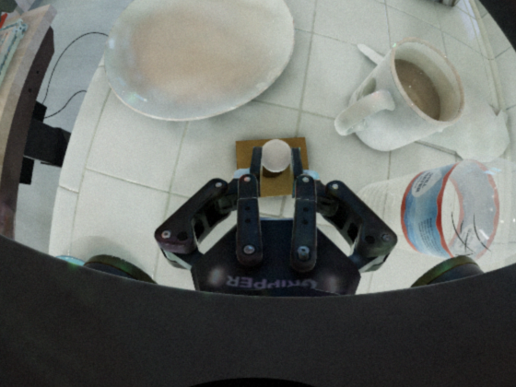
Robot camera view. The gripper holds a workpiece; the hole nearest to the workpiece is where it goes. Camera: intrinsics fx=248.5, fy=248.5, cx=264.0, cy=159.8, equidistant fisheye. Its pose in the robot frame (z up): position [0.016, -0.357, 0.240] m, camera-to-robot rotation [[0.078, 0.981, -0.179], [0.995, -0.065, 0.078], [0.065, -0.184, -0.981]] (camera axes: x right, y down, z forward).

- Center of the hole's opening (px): [270, 161]
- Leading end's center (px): [275, 156]
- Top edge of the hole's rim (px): [270, 145]
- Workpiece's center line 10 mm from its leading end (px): [276, 155]
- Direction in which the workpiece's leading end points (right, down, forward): [0.02, 0.08, 1.00]
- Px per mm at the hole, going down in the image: 1.1
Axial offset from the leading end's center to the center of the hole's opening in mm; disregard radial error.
Can't tell exactly from nearly end-on: probably 13 to 37 mm. A side view would settle it.
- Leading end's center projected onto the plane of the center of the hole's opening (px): [272, 162]
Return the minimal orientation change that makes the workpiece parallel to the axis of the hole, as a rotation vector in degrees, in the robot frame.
[-5, -6, 0]
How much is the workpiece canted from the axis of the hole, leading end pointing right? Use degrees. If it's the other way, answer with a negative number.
5
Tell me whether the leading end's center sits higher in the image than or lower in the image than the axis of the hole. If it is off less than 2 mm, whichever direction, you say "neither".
neither
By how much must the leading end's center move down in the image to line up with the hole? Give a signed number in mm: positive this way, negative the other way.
-0.5
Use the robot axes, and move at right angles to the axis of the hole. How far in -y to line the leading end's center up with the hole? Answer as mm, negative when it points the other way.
2.2
